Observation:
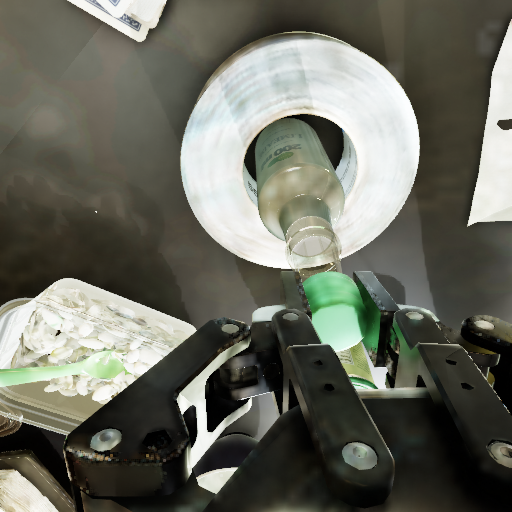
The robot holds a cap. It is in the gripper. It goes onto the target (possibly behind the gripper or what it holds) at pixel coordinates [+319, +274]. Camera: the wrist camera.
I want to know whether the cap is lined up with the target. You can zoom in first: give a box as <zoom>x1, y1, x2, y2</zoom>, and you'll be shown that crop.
<zoom>250, 220, 380, 350</zoom>
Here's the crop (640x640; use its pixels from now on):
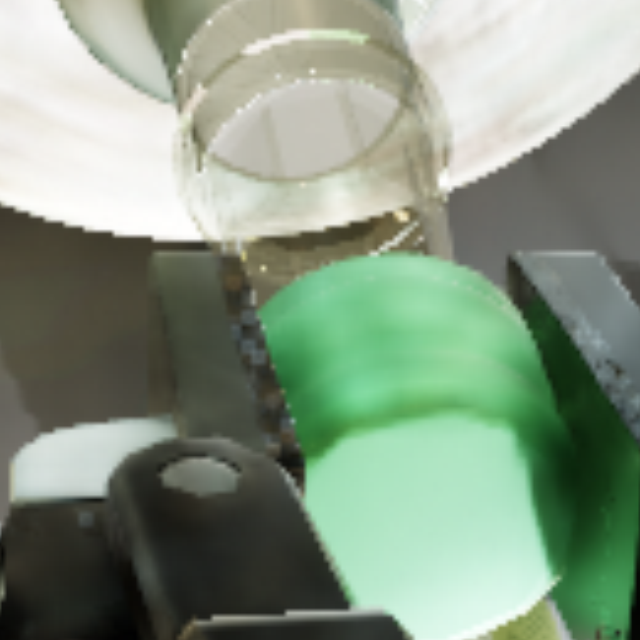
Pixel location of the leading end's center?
(378, 379)
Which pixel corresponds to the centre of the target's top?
(340, 270)
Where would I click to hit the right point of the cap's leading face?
(531, 341)
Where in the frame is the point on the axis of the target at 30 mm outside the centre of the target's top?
(402, 509)
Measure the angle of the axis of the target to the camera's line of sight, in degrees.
36.8°
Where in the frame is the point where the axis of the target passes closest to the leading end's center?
(361, 351)
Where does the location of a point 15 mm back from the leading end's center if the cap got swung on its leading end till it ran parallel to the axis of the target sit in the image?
(410, 504)
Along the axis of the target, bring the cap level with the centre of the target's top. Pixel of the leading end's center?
(356, 296)
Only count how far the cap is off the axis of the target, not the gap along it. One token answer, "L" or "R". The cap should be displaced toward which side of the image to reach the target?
L
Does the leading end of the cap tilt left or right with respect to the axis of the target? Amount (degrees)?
left, 0.5°
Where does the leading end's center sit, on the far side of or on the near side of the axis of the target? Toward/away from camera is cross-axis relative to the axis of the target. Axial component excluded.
far side
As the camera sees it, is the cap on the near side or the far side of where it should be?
the far side
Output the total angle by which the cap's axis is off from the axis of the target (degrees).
1.0°
